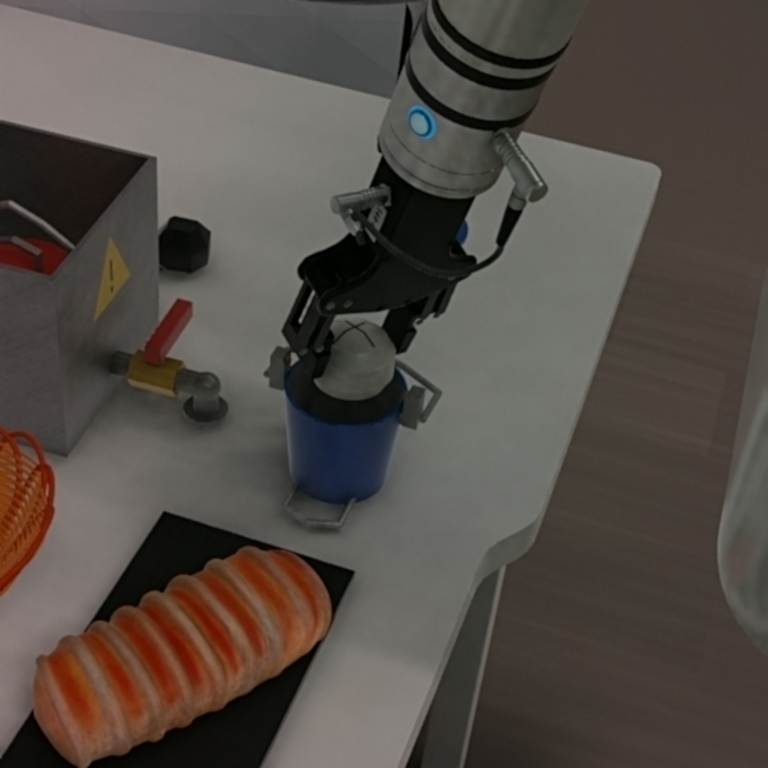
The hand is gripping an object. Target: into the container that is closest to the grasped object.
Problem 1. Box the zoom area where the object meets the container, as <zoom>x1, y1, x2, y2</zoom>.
<zoom>250, 320, 470, 540</zoom>
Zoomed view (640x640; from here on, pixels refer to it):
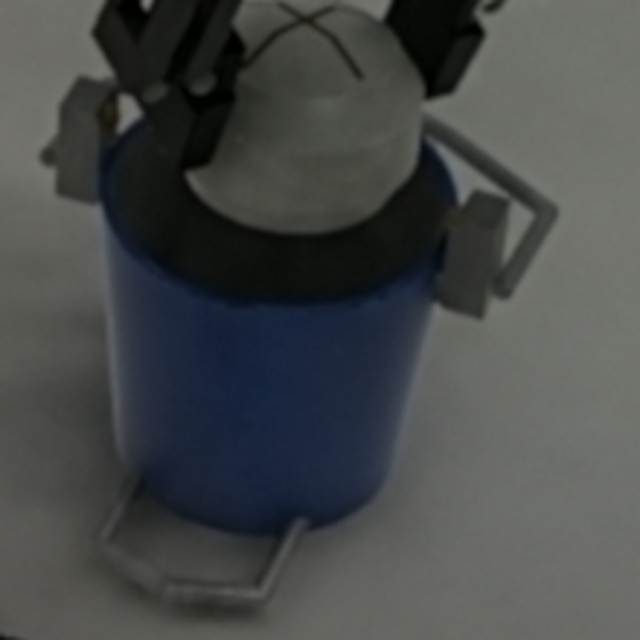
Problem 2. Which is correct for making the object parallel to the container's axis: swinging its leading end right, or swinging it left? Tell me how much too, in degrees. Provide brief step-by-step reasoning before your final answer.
Leading end at (289, 177)
30 mm back along its center line: (303, 38)
If it were straight, that would be at (301, 48)
The difference has a component of 0.9 px right
At about 5.66 px/mm, that's 0.9 / 5.66 = 0.2 mm
Its tail end leans asin(0.2 / 30) = 0° that way
Final answer: 0 degrees
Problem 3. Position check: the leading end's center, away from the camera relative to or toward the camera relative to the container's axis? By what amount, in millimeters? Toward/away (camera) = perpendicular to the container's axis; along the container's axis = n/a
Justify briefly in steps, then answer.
Leading end at (289, 177), container at (279, 192)
Gap along the axis ≈ 5.8 mm
Pushed straight in, it lands at (286, 201)
Its miss has a component of 8.4 px toward the camera
Scale that way ≈ 3.56 px/mm
Offset = 8.4 / 3.56 = 2.4 mm
Final answer: toward, 2.4 mm
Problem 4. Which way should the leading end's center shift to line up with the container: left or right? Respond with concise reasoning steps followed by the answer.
Leading end at (289, 177), container at (279, 192)
Gap along the axis ≈ 5.8 mm
Pushed straight in, it lands at (286, 201)
Its miss has a component of 7.7 px right
Scale that way ≈ 5.49 px/mm
Offset = 7.7 / 5.49 = 1.4 mm
Final answer: left
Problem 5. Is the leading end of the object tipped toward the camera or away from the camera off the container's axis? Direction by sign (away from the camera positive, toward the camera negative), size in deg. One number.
-5
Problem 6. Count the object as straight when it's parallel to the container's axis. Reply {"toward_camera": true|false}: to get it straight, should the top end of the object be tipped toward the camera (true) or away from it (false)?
{"toward_camera": true}
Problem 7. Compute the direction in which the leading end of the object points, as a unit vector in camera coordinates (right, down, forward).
[-0.10, 0.82, 0.57]
